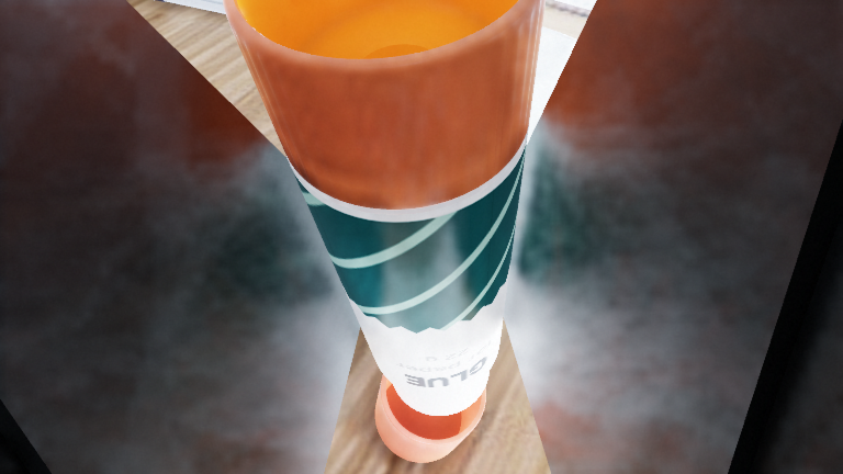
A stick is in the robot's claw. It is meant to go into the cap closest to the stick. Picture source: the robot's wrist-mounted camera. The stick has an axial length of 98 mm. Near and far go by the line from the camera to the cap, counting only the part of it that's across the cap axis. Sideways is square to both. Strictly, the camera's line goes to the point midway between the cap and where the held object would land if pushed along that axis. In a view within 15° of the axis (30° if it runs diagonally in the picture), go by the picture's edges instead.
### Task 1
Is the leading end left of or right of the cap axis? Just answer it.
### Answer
Left
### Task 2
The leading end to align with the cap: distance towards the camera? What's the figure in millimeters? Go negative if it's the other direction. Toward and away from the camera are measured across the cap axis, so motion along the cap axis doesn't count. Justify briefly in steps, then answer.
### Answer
Leading end at (439, 364), cap at (434, 389)
Gap along the axis ≈ 10.0 mm
Pushed straight in, it lands at (432, 378)
Its miss has a component of 8.5 px farther from the camera
Scale that way ≈ 3.86 px/mm
Offset = 8.5 / 3.86 = 2.2 mm
Final answer: 2.2
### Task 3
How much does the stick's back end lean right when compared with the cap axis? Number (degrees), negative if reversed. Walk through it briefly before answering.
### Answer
Leading end at (439, 364)
50 mm back along its center line: (424, 258)
If it were straight, that would be at (494, 257)
The difference has a component of 60.4 px left
At about 6.39 px/mm, that's 60.4 / 6.39 = 9.5 mm
Its back end leans asin(9.5 / 50) = 11° that way, so its leading end points right
Final answer: -11
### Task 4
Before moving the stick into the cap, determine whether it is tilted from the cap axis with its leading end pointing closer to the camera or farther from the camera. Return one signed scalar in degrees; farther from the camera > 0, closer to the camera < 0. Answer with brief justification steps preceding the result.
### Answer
Leading end at (439, 364)
50 mm back along its center line: (424, 258)
If it were straight, that would be at (494, 257)
The difference has a component of 29.0 px closer to the camera
At about 5.36 px/mm, that's 29.0 / 5.36 = 5.4 mm
Its back end leans asin(5.4 / 50) = 6° that way, so its leading end points farther from the camera
Final answer: 6
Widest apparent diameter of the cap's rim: 99 px
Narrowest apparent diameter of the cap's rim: 92 px
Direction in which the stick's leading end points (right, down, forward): [0.08, 0.54, 0.84]
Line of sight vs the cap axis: 19°
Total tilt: 13°
